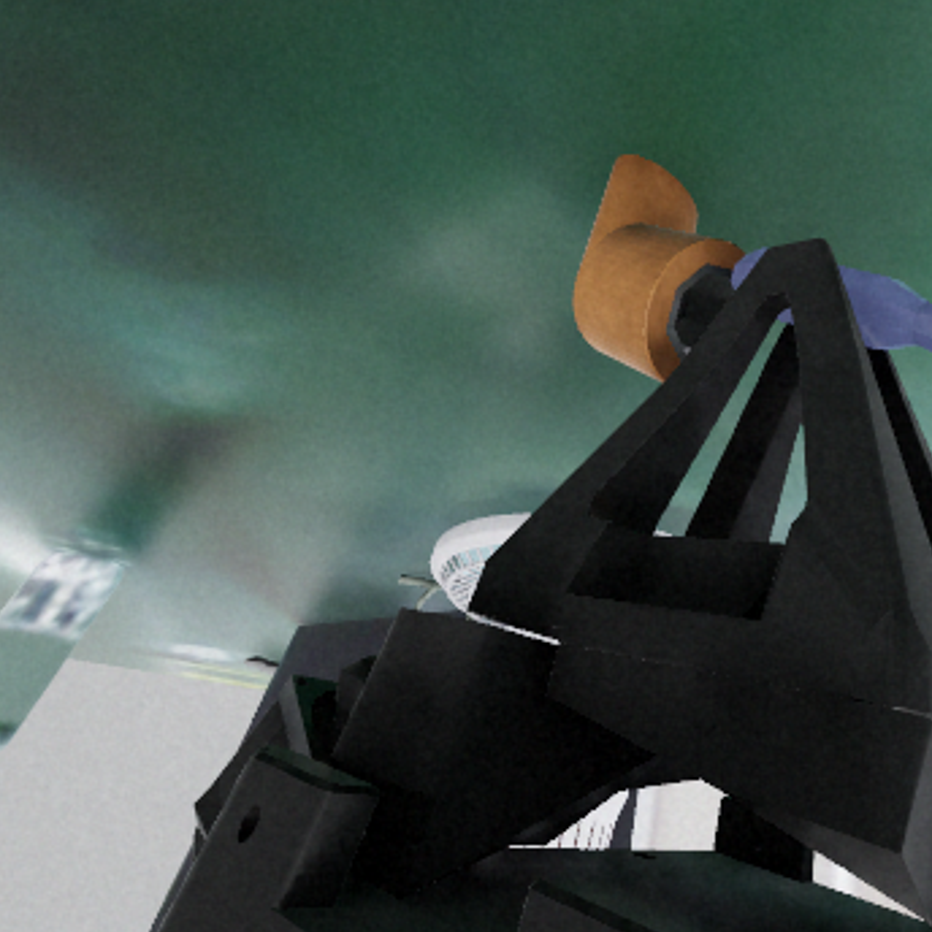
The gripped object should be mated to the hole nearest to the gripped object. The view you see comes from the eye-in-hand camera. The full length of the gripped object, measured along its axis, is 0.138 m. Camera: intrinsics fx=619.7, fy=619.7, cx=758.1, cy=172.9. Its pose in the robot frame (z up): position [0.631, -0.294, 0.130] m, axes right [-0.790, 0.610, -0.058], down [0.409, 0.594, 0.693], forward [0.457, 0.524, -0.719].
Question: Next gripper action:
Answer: Shift the gripped object 11.1 mm down in the image and 6.2 mm toward the camera. Then push it straight in.
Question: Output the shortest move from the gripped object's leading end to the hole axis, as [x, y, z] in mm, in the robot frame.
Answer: [6.1, -2.8, 10.8]
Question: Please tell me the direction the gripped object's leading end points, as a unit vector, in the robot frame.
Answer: [0.85, -0.12, -0.51]
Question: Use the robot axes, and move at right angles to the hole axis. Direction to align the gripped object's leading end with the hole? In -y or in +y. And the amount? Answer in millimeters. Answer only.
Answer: 2.8 mm -y
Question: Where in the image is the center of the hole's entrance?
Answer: (708, 314)
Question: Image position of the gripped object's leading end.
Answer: (745, 276)
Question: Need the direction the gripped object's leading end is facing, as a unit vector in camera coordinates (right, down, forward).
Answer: [-0.72, -0.07, 0.69]
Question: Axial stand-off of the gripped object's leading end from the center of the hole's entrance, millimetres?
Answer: 2.0 mm
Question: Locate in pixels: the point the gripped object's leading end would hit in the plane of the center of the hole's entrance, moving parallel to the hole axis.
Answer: (740, 274)
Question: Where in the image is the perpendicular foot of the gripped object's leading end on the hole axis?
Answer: (714, 316)
